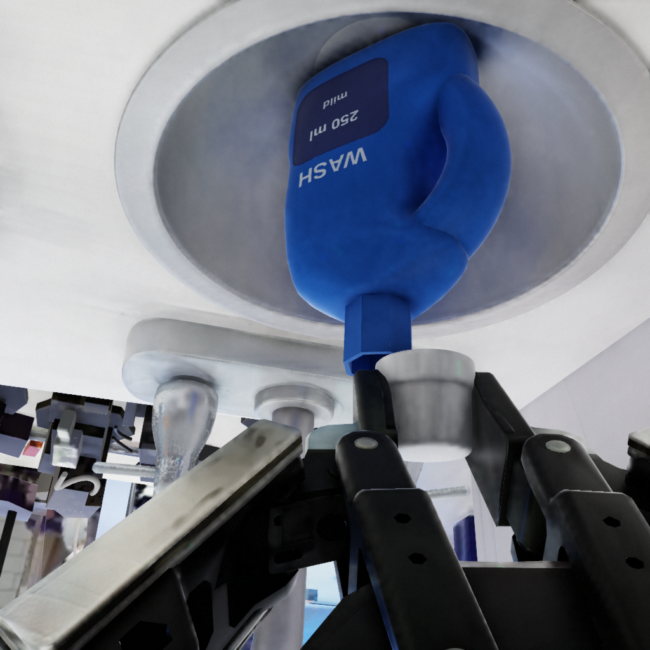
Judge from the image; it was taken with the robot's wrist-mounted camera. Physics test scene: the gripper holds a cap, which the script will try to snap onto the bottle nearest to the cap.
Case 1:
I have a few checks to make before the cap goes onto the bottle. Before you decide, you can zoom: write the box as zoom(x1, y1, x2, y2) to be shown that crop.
zoom(270, 220, 560, 510)
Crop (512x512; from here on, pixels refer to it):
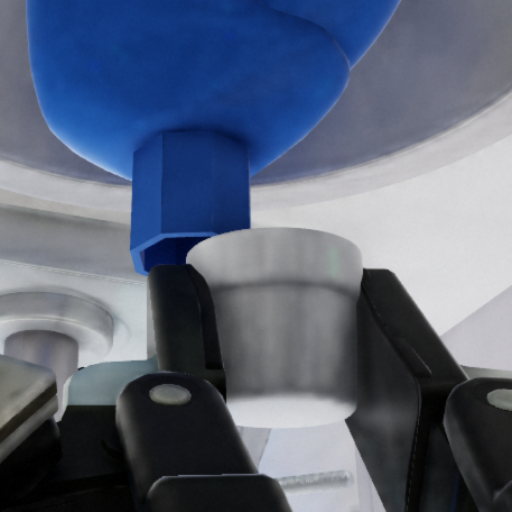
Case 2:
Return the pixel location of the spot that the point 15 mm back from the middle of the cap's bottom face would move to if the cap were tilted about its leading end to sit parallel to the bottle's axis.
[277, 353]
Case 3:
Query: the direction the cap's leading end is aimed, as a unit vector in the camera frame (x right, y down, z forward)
[0.03, -0.92, 0.39]
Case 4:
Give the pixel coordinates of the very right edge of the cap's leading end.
[361, 256]
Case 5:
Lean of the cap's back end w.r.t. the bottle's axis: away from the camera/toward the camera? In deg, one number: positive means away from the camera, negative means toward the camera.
7
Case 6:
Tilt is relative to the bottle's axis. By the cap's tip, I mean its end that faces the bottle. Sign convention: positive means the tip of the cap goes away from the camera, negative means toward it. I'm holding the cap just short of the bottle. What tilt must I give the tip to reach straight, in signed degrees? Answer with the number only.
7
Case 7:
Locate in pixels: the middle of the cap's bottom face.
[273, 257]
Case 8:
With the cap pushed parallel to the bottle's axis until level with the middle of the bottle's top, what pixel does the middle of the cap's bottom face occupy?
[271, 221]
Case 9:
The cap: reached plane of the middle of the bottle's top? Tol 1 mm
No
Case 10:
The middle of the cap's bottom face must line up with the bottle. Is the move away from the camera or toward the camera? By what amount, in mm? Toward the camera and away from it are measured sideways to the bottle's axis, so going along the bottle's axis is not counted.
12.6 mm away
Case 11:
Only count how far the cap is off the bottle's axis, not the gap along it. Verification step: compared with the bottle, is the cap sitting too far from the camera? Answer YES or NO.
NO
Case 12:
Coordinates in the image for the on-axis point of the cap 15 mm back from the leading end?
[276, 357]
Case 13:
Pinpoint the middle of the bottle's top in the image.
[191, 260]
